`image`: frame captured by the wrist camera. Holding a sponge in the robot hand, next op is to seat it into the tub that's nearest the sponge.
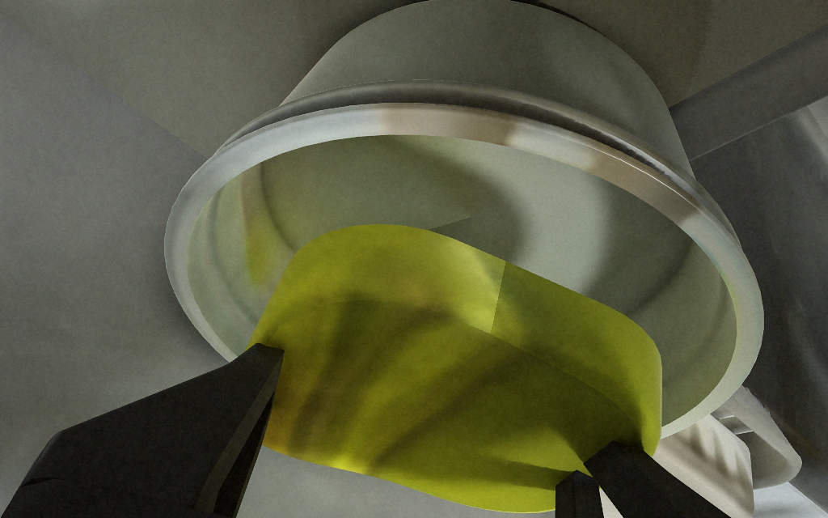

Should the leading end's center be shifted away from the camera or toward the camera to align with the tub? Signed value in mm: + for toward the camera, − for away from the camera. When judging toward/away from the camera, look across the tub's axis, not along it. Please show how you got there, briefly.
Leading end at [443, 355], tub at [450, 333]
Gap along the axis ≈ 2.4 mm
Pushed straight in, it lands at [444, 347]
Its miss has a component of 14.2 px away from the camera
Scale that way ≈ 2.32 px/mm
Offset = 14.2 / 2.32 = 6.1 mm
Answer: 6.1

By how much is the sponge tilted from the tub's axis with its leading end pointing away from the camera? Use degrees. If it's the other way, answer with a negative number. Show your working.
If it were straight, the sponge would be seen about 60° from end-on
It's seen about 58° from end-on
Its tail end leans 60 - 58 = 2° toward the camera, so its leading end points away from the camera
Answer: 2

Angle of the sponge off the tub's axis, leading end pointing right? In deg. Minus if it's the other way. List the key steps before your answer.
Leading end at [443, 355]
20 mm back along its center line: [429, 435]
If it were straight, that would be at [430, 436]
The difference has a component of 1.2 px left
At about 4.71 px/mm, that's 1.2 / 4.71 = 0.3 mm
Its tail end leans asin(0.3 / 20) = 1° that way, so its leading end points right
Answer: 1
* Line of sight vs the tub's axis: 58°
